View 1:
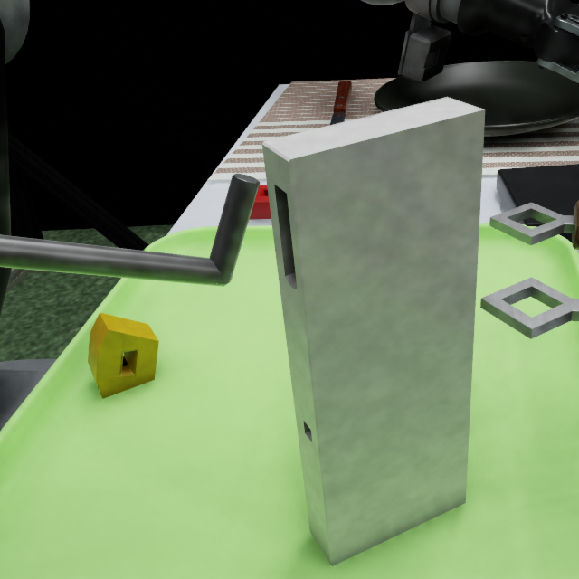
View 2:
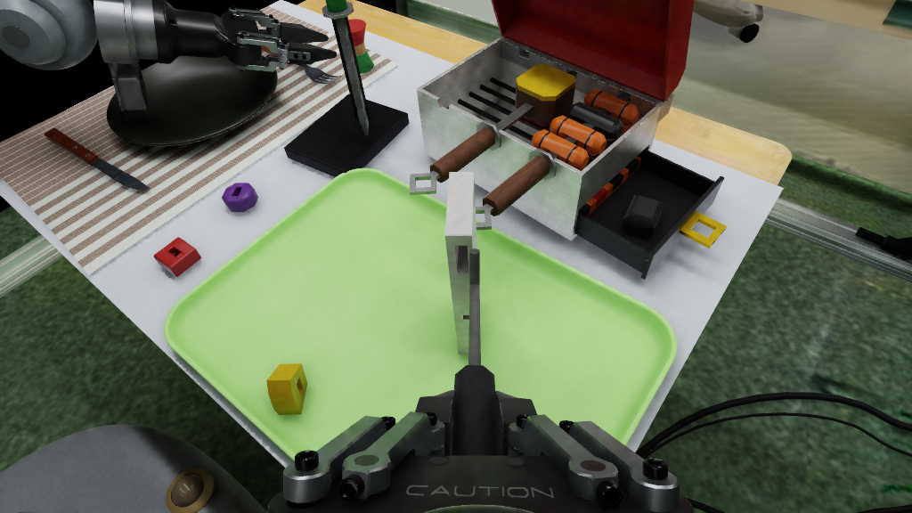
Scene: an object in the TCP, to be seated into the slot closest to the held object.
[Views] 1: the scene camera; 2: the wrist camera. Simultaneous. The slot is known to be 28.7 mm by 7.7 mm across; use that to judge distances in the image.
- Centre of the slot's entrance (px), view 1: (286, 239)
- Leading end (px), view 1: (242, 233)
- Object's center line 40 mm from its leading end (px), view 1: (70, 210)
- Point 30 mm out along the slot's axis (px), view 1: (176, 272)
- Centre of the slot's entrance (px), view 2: (462, 260)
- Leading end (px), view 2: (474, 268)
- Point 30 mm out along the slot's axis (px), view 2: (460, 299)
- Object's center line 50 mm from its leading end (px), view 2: (474, 313)
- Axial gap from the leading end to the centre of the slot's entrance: 14.3 mm
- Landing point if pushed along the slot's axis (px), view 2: (475, 250)
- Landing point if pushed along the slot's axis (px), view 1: (296, 218)
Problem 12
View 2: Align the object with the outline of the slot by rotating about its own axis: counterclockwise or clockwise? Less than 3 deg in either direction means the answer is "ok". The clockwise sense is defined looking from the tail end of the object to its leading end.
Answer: ok
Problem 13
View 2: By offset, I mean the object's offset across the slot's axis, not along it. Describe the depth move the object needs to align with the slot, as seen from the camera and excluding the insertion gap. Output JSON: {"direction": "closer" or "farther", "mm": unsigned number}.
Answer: {"direction": "farther", "mm": 10.0}
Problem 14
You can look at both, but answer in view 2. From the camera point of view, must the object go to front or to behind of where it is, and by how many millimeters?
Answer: To behind, 10.0 mm
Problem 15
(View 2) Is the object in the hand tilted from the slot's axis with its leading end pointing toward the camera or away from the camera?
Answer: Away
